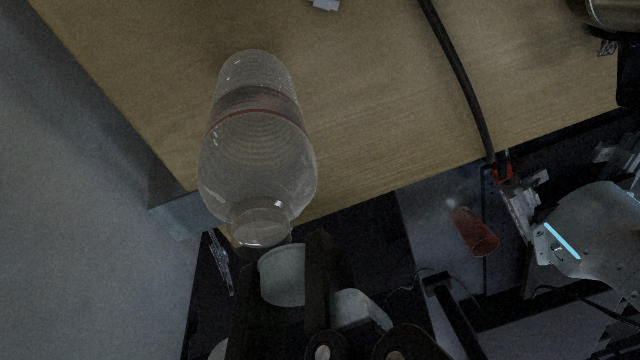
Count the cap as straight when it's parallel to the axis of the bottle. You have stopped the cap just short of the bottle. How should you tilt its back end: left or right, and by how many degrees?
Right, 2.0°
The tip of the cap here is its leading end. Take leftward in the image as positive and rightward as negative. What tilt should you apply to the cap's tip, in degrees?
2.0°
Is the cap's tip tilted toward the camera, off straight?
Yes.
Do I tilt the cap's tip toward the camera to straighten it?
No.
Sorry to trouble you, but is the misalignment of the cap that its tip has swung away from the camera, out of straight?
No
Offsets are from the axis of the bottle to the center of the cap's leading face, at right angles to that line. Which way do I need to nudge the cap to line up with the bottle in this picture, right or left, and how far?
Left, 12.4 mm
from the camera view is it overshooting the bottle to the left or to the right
to the right
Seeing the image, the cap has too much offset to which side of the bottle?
The right
